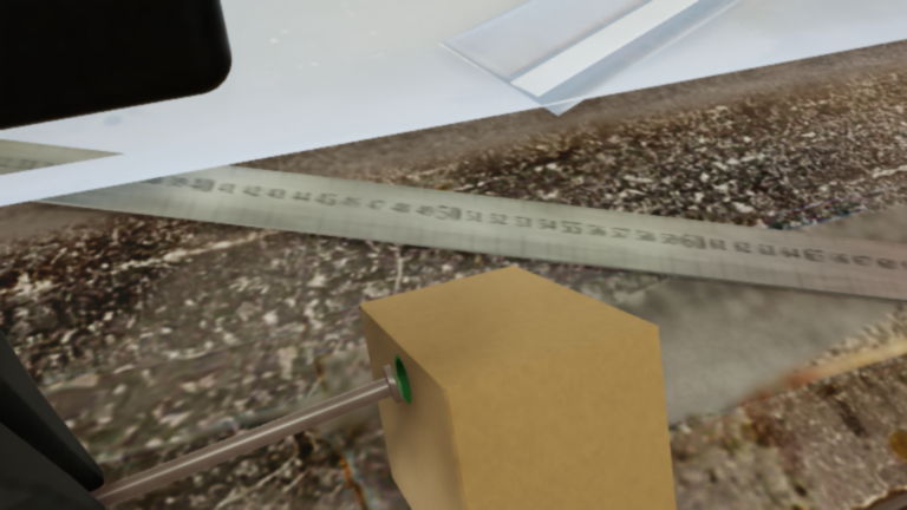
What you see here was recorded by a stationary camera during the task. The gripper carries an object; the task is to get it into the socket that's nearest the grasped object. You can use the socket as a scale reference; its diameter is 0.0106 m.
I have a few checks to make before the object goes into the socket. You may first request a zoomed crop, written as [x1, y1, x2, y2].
[250, 270, 460, 480]
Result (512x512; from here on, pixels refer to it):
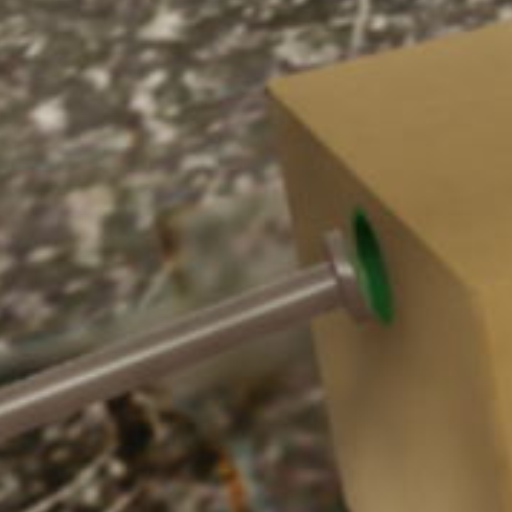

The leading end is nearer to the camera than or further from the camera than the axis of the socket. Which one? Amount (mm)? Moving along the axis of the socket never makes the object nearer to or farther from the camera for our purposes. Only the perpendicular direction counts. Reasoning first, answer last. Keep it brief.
Leading end at [366, 272], socket at [371, 266]
Gap along the axis ≈ 1.2 mm
Pushed straight in, it lands at [377, 269]
Its miss has a component of 4.9 px nearer to the camera
Scale that way ≈ 2.09 px/mm
Offset = 4.9 / 2.09 = 2.3 mm
Final answer: Nearer, 2.3 mm

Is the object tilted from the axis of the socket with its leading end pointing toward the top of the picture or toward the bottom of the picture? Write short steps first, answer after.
Leading end at [366, 272]
30 mm back along its center line: [70, 387]
If it were straight, that would be at [57, 360]
The difference has a component of 29.9 px toward the bottom of the picture
At about 10.8 px/mm, that's 29.9 / 10.8 = 2.8 mm
Its rear end leans asin(2.8 / 30) = 5° that way, so its leading end points toward the top of the picture
Final answer: Up

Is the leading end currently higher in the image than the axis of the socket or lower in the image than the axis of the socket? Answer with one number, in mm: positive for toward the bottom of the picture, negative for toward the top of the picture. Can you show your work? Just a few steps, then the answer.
Leading end at [366, 272], socket at [371, 266]
Gap along the axis ≈ 1.2 mm
Pushed straight in, it lands at [377, 269]
Its miss has a component of 4.6 px toward the bottom of the picture
Scale that way ≈ 10.3 px/mm
Offset = 4.6 / 10.3 = 0.4 mm
Final answer: 0.4

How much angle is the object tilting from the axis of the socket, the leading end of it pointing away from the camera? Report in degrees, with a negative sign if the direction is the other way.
-12

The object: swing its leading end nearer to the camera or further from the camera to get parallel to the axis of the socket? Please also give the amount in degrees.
Further, 12°

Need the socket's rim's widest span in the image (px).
106 px

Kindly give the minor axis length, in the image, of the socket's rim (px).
22 px

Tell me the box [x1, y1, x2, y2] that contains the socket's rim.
[355, 214, 389, 317]

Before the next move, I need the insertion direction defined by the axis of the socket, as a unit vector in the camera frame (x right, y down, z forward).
[0.93, -0.22, 0.30]

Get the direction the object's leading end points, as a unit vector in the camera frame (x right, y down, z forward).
[0.93, -0.35, 0.12]
